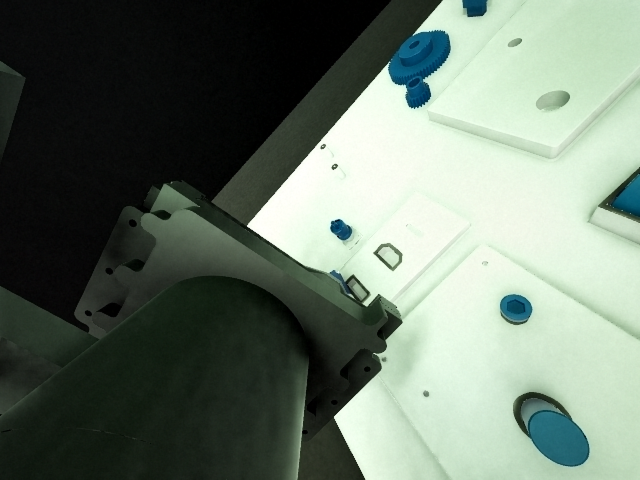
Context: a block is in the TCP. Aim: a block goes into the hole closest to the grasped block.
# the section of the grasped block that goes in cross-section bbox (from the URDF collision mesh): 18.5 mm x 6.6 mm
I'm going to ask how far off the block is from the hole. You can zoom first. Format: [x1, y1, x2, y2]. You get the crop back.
[290, 240, 390, 340]
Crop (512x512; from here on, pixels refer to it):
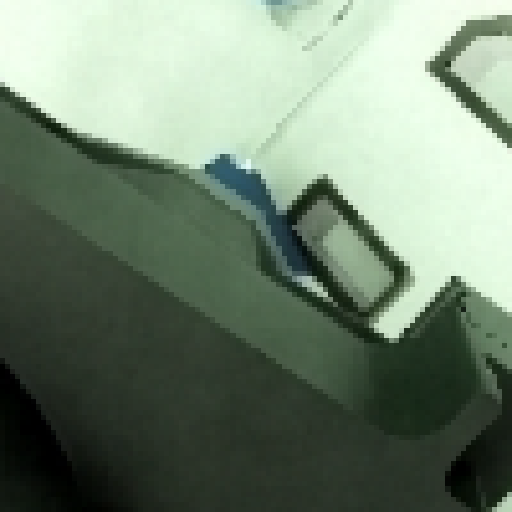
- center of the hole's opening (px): (341, 251)
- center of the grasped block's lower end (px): (268, 232)
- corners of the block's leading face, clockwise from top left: (228, 192), (258, 170), (311, 274), (279, 295)
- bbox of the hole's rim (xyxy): [289, 192, 396, 313]
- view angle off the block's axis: 30°
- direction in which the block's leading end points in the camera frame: [0.57, 0.17, 0.80]
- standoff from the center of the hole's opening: 6.4 mm
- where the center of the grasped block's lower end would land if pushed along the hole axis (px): (287, 241)

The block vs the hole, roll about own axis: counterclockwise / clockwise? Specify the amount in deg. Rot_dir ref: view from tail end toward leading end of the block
clockwise, 16°

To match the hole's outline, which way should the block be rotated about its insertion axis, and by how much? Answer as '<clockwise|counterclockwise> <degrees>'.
counterclockwise 16

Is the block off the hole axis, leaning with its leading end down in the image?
no

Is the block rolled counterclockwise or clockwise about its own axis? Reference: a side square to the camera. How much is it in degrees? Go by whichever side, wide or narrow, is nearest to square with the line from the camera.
counterclockwise, 32°

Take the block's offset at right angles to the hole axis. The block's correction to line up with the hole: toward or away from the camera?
Toward

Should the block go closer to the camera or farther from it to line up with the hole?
Closer
